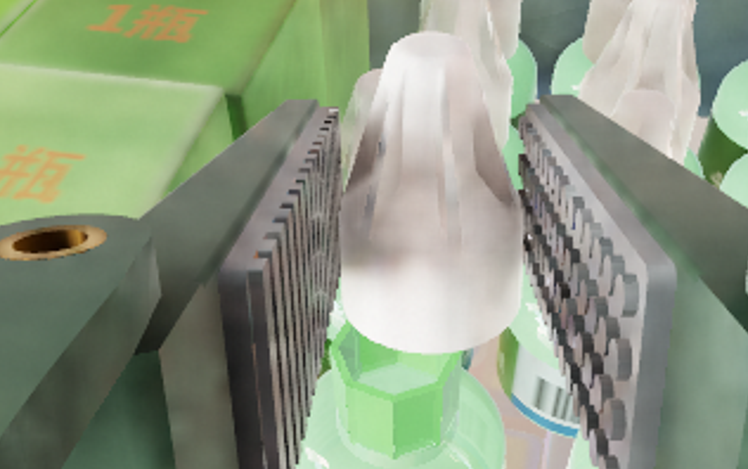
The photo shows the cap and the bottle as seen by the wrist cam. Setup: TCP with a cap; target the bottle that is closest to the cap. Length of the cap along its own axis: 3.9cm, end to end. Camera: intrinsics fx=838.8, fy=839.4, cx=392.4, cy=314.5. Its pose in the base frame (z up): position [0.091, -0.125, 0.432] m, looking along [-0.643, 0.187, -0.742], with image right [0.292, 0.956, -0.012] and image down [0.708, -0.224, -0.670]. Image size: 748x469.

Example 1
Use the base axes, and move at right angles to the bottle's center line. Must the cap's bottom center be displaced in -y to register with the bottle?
yes

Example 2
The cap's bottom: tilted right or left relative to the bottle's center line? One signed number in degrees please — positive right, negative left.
1

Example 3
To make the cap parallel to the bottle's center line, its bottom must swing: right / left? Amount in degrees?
1° left

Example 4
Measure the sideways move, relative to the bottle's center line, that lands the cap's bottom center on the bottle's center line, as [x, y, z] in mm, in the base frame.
[-1.1, -5.3, 0.0]

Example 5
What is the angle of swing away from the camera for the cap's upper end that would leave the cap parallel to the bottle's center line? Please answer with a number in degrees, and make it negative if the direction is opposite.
-8

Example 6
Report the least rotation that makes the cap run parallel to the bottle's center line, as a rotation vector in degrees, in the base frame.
[1, 8, 0]
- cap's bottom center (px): (431, 295)
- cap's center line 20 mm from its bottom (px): (430, 180)
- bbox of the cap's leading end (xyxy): [343, 244, 520, 355]
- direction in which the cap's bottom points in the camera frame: [0.03, 0.77, 0.63]
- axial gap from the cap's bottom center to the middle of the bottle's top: 12 mm
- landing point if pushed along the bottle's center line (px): (429, 345)
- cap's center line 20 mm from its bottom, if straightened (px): (434, 193)
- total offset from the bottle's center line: 5 mm
